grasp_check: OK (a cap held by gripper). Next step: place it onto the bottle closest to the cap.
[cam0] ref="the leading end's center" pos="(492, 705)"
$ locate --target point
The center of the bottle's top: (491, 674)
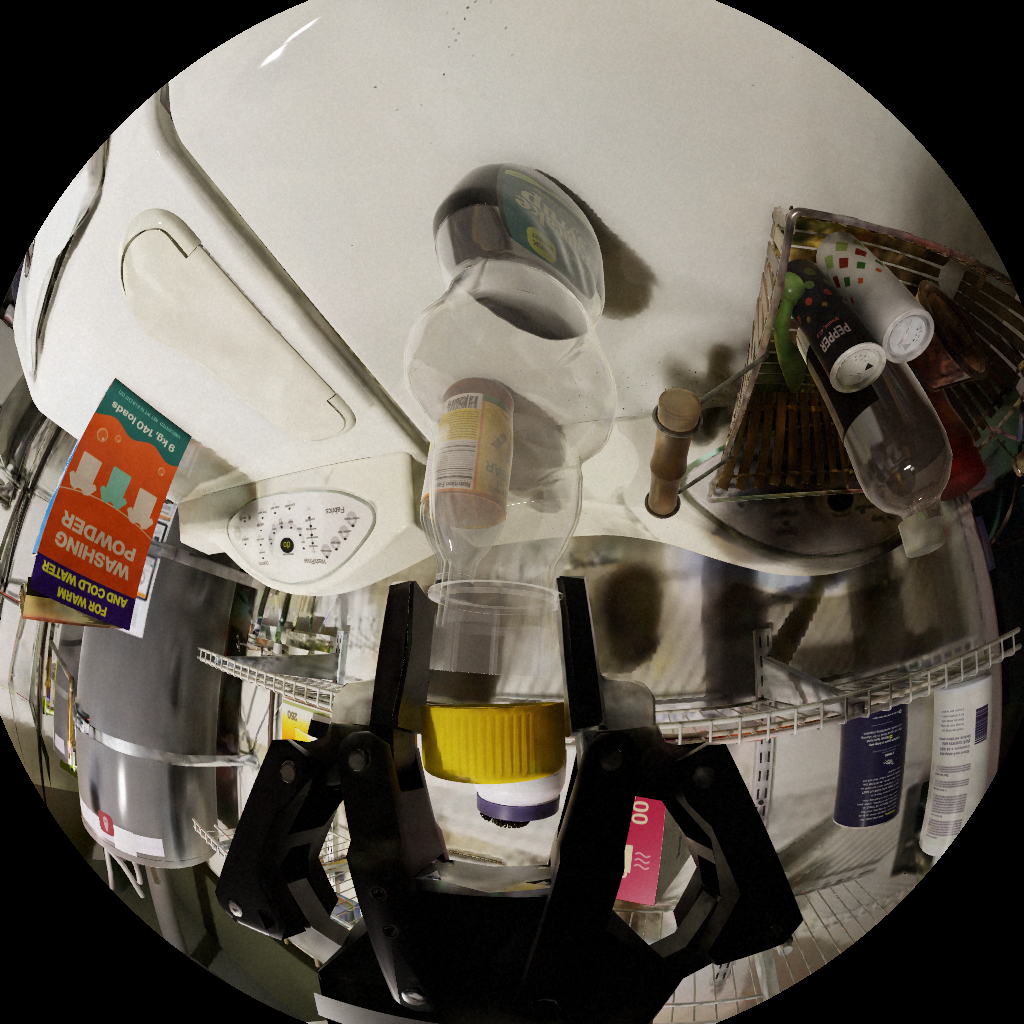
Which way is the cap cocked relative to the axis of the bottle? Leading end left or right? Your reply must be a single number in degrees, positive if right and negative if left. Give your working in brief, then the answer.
Leading end at (492, 705)
10 mm back along its center line: (493, 744)
If it were straight, that would be at (489, 743)
The difference has a component of 3.8 px right
At about 4.14 px/mm, that's 3.8 / 4.14 = 0.9 mm
Its back end leans asin(0.9 / 10) = 5° that way, so its leading end points left
=> -5
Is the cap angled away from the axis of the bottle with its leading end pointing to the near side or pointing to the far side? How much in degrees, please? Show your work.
Leading end at (492, 705)
10 mm back along its center line: (493, 744)
If it were straight, that would be at (489, 743)
The difference has a component of 0.4 px to the near side
At about 0.72 px/mm, that's 0.4 / 0.72 = 0.6 mm
Its back end leans asin(0.6 / 10) = 3° that way, so its leading end points to the far side
=> far side, 3°
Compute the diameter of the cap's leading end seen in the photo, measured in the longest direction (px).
143 px
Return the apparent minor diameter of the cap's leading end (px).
4 px
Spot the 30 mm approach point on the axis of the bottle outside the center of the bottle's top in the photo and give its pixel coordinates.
(484, 794)
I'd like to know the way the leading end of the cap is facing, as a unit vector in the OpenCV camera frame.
[-0.04, -0.88, 0.46]
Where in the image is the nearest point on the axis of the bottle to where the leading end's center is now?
(489, 706)
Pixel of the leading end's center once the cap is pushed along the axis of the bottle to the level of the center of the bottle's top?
(494, 674)
